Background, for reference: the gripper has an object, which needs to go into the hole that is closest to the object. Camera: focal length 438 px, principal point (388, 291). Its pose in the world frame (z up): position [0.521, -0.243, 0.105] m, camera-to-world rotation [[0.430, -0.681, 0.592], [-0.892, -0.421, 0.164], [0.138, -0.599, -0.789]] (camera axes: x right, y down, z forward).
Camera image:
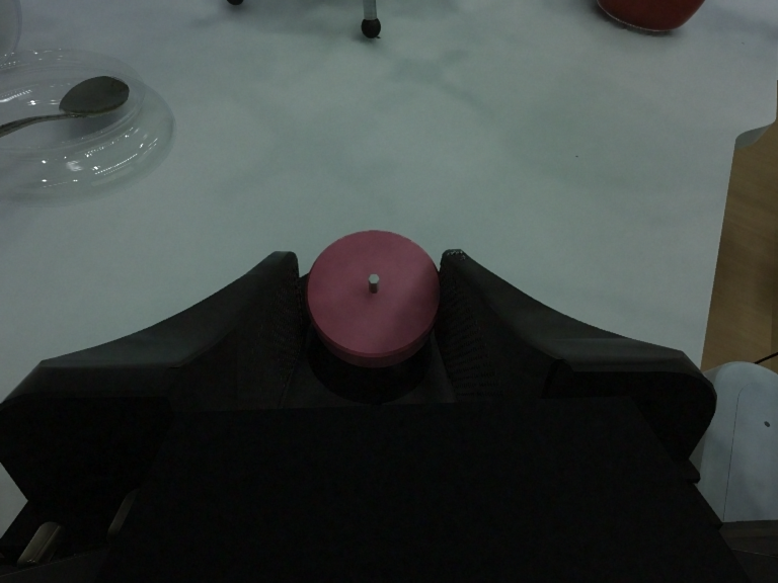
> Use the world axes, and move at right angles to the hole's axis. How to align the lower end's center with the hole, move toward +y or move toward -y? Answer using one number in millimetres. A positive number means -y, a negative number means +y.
2.9

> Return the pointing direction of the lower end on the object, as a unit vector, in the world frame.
[0.28, 0.01, -0.96]

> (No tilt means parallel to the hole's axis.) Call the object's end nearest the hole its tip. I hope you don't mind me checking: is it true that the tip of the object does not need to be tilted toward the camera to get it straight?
No

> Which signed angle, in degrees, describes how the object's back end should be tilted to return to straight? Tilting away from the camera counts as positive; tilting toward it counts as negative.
+16°

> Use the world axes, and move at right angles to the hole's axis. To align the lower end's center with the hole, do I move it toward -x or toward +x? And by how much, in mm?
6.6 mm -x

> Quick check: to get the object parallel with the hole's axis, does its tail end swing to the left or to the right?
right

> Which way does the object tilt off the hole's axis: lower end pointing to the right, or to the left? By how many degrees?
4 deg right

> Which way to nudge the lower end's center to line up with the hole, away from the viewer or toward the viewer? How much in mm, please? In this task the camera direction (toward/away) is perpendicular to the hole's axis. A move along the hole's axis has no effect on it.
7.1 mm toward

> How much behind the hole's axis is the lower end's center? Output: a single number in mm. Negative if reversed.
7.1

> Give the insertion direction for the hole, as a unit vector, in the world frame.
[0.00, 0.00, -1.00]

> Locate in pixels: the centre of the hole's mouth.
(369, 343)

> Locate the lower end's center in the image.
(374, 306)

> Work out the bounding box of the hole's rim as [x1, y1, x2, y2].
[305, 293, 431, 403]

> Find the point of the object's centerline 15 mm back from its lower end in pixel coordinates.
(373, 286)

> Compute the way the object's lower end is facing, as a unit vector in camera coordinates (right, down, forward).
[-0.02, 0.38, 0.93]

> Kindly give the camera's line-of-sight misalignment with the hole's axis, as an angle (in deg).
31

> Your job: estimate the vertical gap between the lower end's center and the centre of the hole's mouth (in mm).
8.9

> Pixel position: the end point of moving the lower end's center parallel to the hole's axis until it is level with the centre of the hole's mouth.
(371, 323)

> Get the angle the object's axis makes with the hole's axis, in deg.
16
